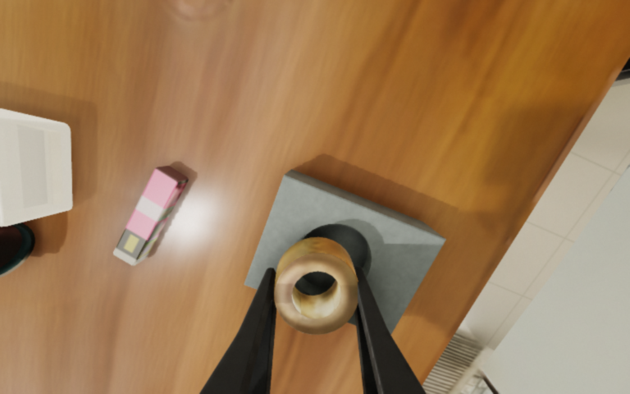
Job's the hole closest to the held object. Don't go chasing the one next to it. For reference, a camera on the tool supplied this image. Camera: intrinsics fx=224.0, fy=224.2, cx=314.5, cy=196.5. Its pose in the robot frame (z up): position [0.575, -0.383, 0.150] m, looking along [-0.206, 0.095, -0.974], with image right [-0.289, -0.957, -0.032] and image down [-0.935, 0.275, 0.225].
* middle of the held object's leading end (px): (313, 275)
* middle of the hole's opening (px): (331, 262)
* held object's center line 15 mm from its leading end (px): (313, 292)
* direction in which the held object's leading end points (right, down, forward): [0.02, -0.23, 0.97]
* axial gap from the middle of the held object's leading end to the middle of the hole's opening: 7.4 mm
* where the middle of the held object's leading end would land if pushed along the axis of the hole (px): (314, 268)
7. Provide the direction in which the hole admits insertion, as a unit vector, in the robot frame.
[0.00, 0.00, -1.00]
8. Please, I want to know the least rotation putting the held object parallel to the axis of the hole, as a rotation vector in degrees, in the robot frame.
[-1, 1, 0]
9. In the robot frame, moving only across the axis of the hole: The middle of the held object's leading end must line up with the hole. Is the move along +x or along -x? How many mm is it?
+x, 0.5 mm
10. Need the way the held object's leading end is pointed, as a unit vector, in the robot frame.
[0.01, 0.01, -1.00]
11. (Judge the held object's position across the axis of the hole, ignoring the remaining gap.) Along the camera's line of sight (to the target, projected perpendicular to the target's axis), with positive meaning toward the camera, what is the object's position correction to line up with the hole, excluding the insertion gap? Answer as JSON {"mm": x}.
{"mm": 3.5}
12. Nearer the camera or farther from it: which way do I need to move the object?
Nearer the camera.
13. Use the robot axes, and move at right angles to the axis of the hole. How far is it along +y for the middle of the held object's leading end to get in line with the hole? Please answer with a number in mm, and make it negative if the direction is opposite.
-10.6
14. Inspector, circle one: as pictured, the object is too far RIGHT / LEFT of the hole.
Left
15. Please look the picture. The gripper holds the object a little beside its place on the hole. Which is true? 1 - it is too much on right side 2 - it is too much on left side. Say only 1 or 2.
2
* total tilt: 0.9°
